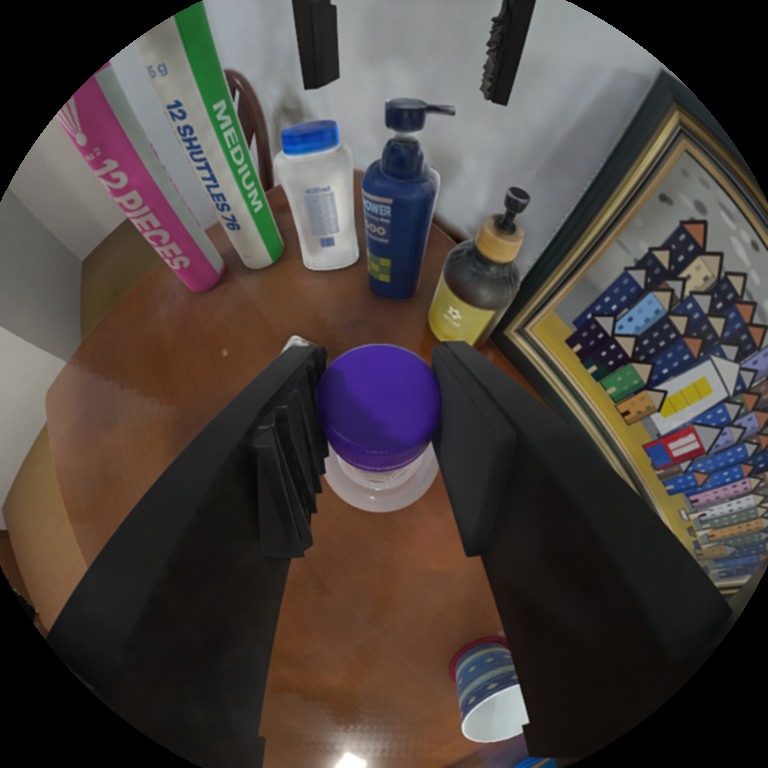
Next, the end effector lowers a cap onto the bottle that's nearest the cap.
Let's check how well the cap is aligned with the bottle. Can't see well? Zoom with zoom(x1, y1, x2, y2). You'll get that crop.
zoom(290, 300, 510, 520)
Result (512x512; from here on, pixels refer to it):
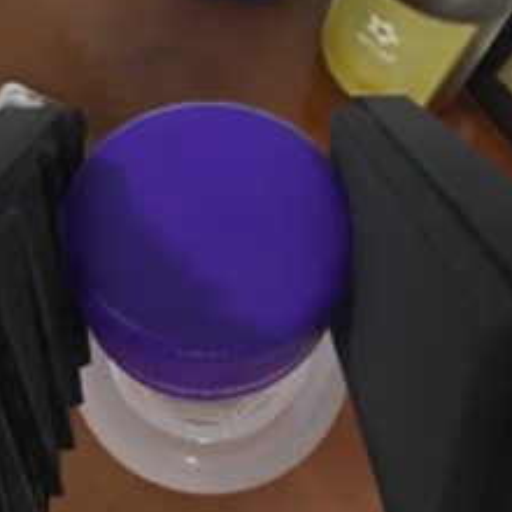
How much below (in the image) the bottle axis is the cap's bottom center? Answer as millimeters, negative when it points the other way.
-5.1
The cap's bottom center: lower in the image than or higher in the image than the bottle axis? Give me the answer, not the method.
Higher
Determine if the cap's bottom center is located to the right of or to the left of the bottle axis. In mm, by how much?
Right, 0.3 mm
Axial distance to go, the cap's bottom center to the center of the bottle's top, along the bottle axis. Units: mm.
Hard to tell from nearly end-on: probably 2 to 13 mm. A side view would help.
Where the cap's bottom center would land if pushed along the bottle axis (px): (208, 288)
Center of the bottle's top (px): (206, 328)
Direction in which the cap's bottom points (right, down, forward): [-0.01, 0.53, 0.85]
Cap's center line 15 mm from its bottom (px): (207, 219)
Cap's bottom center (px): (208, 282)
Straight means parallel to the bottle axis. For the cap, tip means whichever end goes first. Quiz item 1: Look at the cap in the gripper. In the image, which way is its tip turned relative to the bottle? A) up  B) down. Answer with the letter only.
B
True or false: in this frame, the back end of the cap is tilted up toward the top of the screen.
True
